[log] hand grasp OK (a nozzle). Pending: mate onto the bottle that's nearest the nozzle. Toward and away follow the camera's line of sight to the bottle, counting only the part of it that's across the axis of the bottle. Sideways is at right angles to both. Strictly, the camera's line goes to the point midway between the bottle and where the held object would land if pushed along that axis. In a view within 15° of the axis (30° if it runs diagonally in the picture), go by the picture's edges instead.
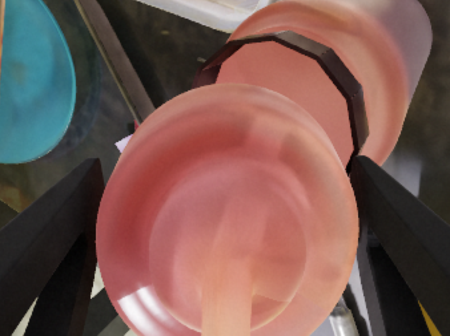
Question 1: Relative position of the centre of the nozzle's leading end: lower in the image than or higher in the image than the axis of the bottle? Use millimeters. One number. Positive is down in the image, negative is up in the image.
+8
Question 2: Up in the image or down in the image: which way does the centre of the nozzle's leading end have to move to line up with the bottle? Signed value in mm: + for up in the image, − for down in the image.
+8
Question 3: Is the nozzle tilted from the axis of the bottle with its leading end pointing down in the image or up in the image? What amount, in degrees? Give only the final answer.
Up, 18°
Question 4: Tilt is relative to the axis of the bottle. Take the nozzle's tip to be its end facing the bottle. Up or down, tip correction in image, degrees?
Down 18°
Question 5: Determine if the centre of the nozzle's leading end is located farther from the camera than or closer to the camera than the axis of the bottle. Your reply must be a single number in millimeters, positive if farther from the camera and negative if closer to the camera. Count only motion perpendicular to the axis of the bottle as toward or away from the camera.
+8
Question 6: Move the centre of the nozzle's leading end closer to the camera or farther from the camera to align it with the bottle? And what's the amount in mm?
Closer, 8 mm
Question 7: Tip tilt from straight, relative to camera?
19° away from the camera.
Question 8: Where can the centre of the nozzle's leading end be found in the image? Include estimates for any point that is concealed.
(227, 201)
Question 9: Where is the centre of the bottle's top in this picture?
(264, 126)
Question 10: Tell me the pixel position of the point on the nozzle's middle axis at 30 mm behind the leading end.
(226, 288)
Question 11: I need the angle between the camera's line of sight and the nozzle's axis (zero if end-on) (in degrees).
27°
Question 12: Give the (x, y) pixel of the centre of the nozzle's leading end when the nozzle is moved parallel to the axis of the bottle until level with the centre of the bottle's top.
(262, 167)
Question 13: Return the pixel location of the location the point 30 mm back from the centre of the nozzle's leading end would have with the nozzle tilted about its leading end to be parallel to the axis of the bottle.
(150, 276)
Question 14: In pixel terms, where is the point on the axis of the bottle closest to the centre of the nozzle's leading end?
(229, 154)
